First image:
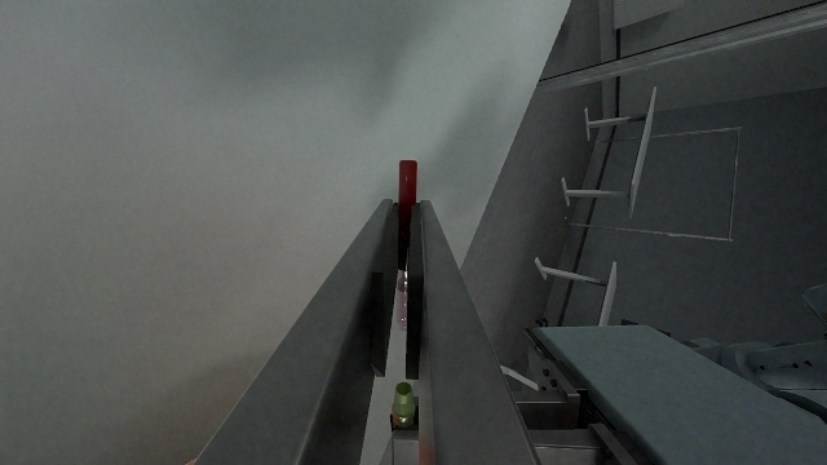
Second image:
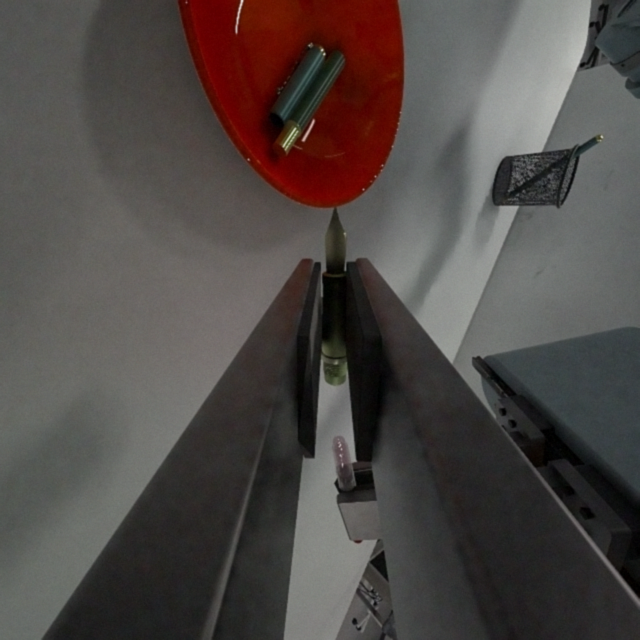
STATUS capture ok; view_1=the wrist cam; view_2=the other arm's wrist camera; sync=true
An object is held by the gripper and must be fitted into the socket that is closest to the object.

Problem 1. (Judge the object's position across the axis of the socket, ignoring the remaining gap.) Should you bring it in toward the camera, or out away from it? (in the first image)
Out away from it

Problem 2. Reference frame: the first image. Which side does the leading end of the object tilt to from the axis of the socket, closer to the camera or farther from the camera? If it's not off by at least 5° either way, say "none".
Farther

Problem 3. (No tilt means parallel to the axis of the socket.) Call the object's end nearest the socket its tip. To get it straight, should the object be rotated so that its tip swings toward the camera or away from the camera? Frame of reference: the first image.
Toward the camera
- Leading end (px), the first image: (404, 327)
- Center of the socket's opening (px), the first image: (403, 388)
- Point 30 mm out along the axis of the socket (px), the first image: (404, 330)
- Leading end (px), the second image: (338, 440)
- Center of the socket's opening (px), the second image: (335, 379)
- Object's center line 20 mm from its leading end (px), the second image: (345, 472)
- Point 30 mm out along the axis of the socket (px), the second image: (335, 436)
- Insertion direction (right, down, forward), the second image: [-0.02, -0.91, -0.42]
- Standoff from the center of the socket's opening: 32.4 mm
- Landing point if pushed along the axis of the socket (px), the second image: (339, 379)
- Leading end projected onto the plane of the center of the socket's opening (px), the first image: (403, 391)

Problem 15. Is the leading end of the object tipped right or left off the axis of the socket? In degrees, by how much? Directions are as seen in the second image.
9° left

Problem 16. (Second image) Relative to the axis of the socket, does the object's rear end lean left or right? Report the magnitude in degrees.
9° right
